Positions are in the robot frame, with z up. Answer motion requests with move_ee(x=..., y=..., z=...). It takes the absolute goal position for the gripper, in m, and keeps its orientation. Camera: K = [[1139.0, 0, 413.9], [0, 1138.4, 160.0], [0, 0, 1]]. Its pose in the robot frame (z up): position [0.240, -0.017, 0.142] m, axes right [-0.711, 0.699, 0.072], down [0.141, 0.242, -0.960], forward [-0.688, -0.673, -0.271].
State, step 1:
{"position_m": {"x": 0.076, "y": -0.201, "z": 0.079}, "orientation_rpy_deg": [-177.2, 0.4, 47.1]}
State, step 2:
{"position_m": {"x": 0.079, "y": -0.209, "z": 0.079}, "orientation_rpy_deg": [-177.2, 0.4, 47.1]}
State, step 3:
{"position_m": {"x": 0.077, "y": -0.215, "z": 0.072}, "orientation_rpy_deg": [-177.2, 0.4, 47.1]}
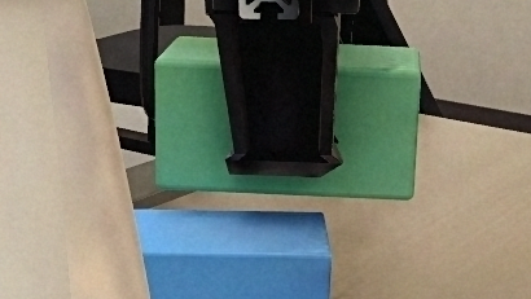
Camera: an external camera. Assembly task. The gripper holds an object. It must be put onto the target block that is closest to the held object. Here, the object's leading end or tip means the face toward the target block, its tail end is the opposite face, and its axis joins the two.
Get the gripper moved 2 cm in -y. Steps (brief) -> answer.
Now at {"x": 0.077, "y": -0.215, "z": 0.072}
Move by {"x": 0.000, "y": -0.020, "z": 0.000}
x: 0.077 + 0.000 = 0.077
y: -0.215 - 0.020 = -0.235
z: 0.072 + 0.000 = 0.072
So: move_ee(x=0.077, y=-0.235, z=0.072)

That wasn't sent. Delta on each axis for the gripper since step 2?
{"x": -0.002, "y": -0.006, "z": -0.007}

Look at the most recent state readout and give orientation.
[-177.2, 0.4, 47.1]

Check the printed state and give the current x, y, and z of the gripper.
{"x": 0.077, "y": -0.215, "z": 0.072}
